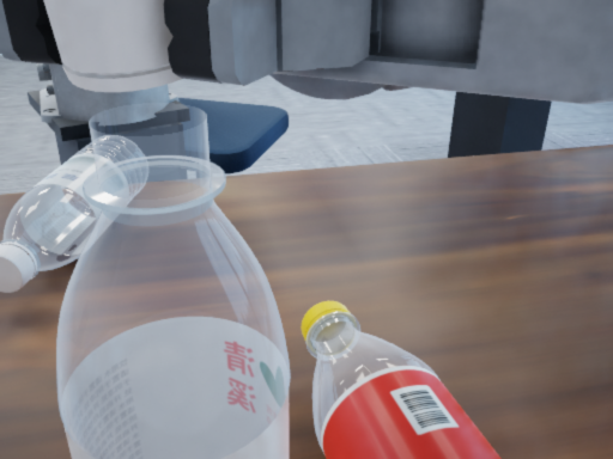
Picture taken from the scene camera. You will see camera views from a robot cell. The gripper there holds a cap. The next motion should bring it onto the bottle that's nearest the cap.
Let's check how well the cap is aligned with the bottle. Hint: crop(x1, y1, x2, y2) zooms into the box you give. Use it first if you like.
crop(0, 0, 310, 310)
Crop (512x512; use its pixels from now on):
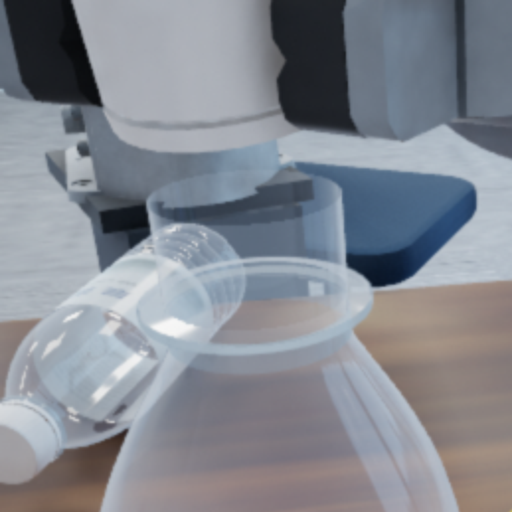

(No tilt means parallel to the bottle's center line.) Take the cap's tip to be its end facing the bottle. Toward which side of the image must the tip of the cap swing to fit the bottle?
Left

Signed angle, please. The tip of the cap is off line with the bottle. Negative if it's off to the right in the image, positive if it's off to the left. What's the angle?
-7°

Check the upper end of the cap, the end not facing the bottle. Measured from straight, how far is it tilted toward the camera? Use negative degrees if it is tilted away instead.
8°
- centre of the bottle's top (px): (257, 292)
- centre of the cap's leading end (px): (232, 104)
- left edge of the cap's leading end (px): (111, 124)
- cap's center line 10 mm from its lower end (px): (213, 27)
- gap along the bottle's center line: 26.8 mm
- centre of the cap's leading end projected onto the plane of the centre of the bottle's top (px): (254, 292)
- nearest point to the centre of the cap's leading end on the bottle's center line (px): (236, 104)
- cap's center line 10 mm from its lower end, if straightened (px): (223, 24)
